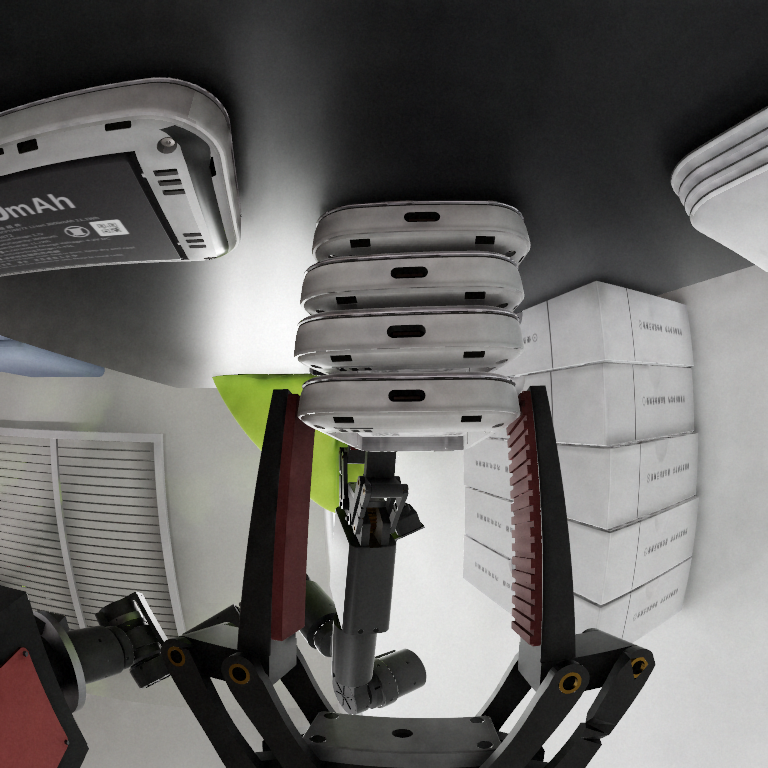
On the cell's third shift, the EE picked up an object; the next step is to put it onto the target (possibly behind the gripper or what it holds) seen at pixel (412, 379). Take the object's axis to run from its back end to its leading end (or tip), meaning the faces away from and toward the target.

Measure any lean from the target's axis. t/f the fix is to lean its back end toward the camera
false

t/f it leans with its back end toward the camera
true

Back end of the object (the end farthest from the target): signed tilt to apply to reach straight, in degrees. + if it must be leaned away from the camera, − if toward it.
10°

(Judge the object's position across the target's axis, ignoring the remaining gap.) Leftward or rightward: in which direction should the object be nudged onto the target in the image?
Rightward

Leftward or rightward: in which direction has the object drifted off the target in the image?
Leftward

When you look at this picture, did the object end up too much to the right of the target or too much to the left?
left
